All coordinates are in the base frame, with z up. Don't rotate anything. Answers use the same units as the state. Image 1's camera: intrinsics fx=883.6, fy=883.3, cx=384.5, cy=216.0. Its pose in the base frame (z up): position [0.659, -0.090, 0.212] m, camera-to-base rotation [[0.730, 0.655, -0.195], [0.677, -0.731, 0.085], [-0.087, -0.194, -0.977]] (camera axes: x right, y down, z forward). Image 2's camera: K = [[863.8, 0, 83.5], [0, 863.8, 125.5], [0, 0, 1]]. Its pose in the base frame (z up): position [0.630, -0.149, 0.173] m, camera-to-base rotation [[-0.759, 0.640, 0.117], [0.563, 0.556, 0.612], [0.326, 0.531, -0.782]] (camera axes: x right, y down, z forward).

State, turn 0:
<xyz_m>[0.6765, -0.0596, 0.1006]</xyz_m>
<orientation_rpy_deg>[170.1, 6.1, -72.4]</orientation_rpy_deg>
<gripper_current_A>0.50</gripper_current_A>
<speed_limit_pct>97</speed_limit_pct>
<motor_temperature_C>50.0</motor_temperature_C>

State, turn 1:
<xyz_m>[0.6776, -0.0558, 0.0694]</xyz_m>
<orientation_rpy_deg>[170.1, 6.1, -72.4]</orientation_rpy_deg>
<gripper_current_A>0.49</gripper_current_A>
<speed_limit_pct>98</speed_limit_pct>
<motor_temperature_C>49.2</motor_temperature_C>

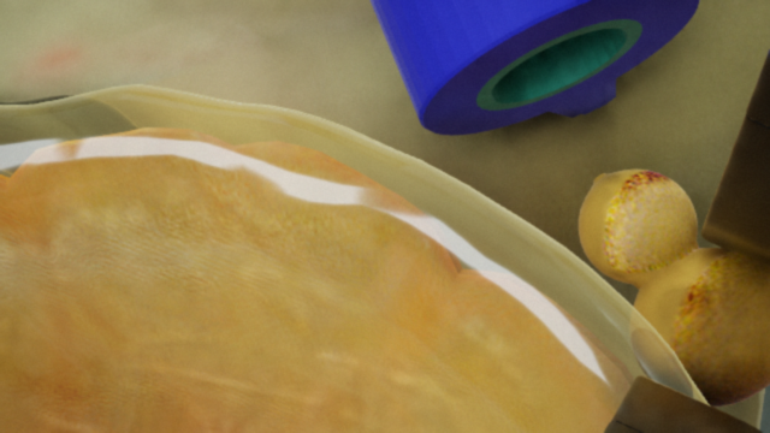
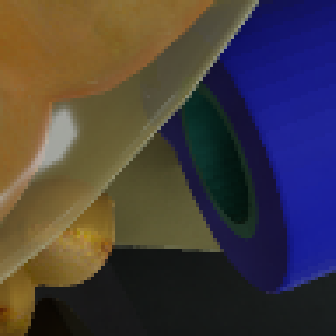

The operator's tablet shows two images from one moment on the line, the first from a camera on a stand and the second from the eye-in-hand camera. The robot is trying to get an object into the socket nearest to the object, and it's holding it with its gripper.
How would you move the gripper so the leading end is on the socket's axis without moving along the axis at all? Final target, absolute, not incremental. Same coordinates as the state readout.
[0.6785, -0.0540, 0.0667]
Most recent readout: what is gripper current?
0.49 A
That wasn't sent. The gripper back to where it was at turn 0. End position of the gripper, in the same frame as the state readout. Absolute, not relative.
[0.6765, -0.0596, 0.1006]
